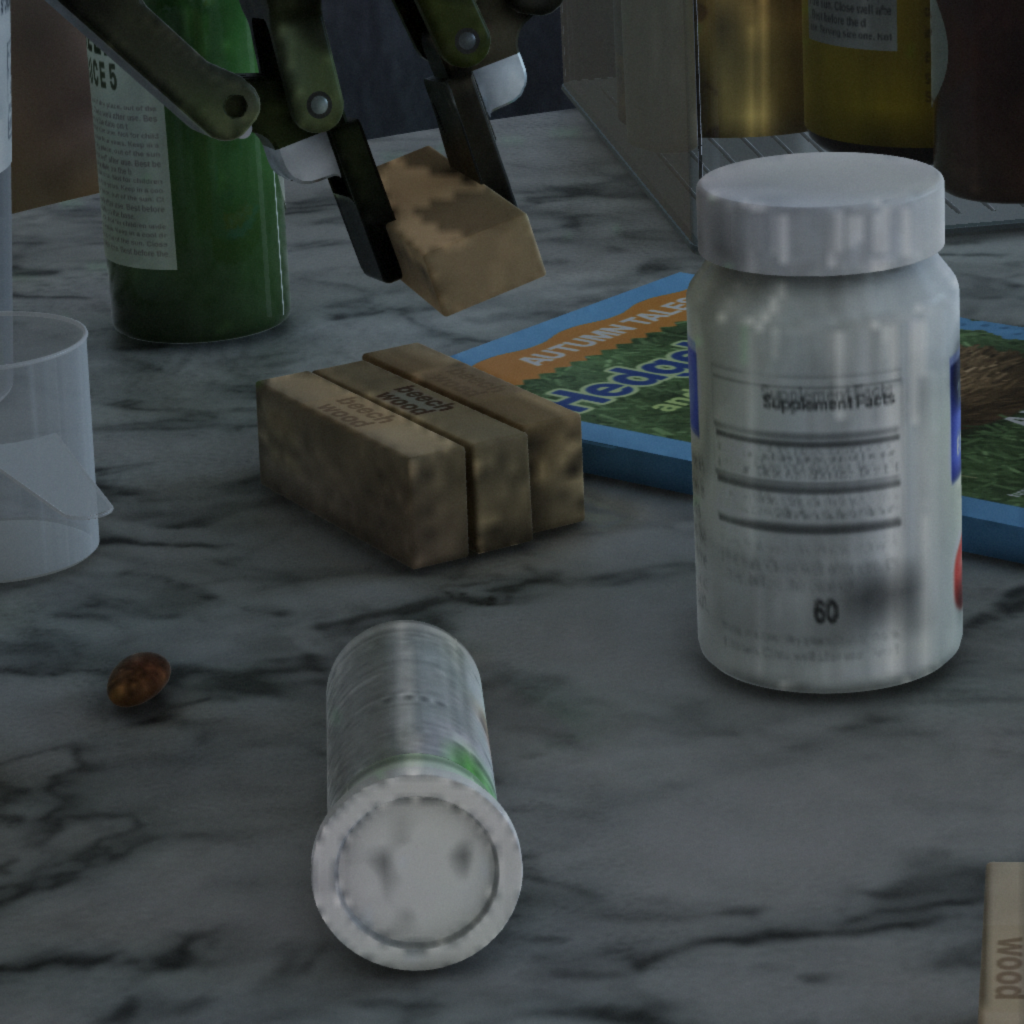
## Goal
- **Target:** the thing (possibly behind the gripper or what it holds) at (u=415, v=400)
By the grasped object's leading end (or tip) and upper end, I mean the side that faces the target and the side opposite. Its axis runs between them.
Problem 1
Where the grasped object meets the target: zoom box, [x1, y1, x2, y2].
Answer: [240, 40, 760, 560]
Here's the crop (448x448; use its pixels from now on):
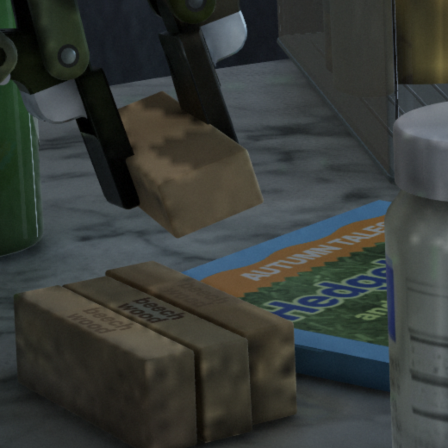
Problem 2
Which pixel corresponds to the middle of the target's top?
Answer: [151, 310]
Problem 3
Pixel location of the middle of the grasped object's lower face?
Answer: [178, 189]
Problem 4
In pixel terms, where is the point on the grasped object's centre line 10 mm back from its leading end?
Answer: [167, 154]
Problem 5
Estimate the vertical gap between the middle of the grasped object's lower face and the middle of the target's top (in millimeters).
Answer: 25.9
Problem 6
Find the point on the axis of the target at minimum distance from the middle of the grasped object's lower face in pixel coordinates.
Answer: [145, 213]
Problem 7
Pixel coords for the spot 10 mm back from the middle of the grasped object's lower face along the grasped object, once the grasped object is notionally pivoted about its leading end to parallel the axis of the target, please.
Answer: [176, 152]
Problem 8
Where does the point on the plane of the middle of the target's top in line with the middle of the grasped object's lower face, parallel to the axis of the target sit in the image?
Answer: [184, 283]
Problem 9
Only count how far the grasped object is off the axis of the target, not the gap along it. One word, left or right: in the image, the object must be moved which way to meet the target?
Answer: left
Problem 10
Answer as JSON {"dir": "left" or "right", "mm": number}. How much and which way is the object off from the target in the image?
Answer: {"dir": "right", "mm": 9.1}
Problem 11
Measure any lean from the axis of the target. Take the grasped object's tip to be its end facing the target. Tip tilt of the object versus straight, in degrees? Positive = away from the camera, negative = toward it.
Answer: +4°
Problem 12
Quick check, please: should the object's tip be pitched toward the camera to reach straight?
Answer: Yes
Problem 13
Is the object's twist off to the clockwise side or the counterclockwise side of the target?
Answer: clockwise
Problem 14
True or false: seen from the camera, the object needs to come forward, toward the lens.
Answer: True
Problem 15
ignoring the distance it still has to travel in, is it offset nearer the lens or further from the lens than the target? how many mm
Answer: further from the lens, 23.6 mm
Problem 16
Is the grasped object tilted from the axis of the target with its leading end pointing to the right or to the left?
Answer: right
